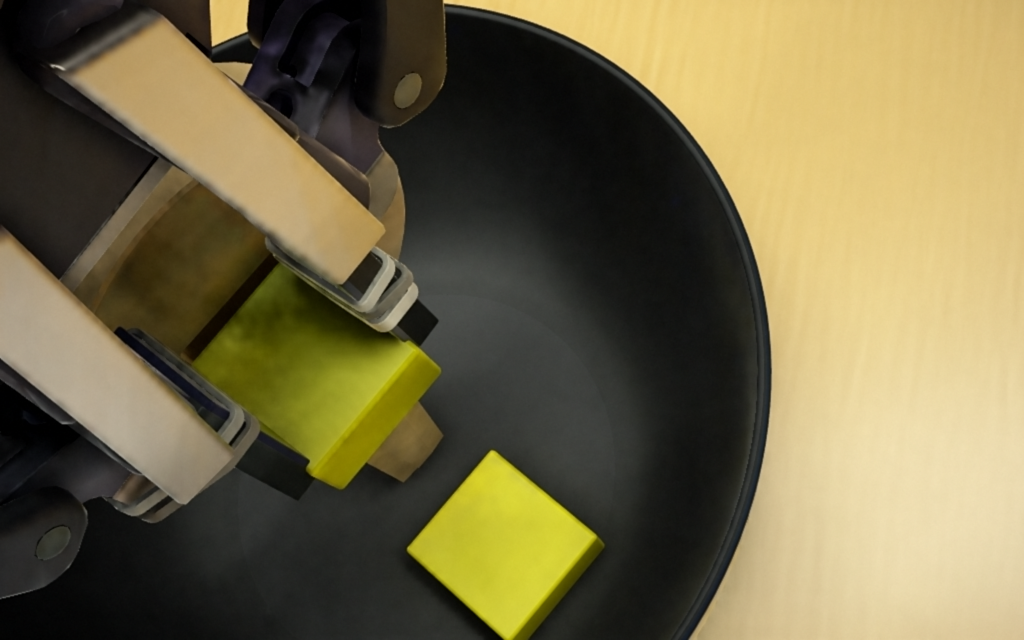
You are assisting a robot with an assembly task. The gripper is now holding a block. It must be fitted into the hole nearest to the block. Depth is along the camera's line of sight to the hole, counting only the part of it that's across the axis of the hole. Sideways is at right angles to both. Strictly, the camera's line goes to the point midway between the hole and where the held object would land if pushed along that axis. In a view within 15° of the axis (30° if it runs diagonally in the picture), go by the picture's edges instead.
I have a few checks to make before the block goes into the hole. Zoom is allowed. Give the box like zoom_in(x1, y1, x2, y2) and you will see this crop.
zoom_in(70, 90, 440, 460)
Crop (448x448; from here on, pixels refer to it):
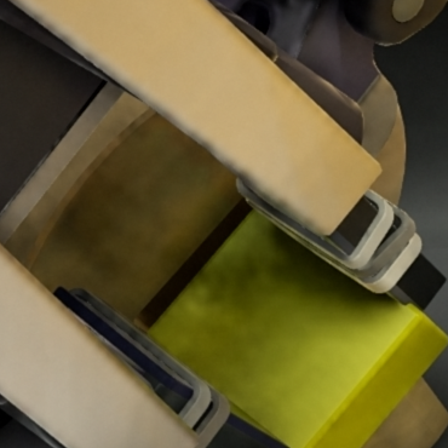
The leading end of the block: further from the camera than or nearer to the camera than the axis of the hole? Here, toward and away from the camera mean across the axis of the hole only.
nearer
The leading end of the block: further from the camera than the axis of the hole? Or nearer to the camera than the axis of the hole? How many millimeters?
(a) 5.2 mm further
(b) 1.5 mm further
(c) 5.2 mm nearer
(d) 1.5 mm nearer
d
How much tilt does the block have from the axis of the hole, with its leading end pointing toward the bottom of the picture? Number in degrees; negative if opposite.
0
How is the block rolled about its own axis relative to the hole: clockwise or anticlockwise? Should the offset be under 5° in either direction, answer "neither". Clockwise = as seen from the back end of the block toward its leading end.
neither
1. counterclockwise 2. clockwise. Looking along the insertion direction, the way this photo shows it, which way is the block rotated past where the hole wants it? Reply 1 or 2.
1
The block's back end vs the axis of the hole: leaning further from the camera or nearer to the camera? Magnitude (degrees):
7° further
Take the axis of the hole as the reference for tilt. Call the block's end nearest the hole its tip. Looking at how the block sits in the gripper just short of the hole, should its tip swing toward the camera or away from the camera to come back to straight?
Its tip should swing 7° away from the camera.
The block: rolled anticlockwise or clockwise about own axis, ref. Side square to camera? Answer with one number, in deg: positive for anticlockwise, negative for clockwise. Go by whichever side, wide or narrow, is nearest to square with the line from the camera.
2
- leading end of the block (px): [227, 274]
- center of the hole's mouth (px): [222, 268]
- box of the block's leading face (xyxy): [142, 185, 306, 358]
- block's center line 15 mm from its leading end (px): [300, 337]
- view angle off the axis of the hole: 56°
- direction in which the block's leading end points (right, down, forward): [-0.74, -0.59, 0.33]
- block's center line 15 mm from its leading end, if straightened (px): [296, 333]
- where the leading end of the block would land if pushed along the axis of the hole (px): [217, 265]
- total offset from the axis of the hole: 1.5 mm
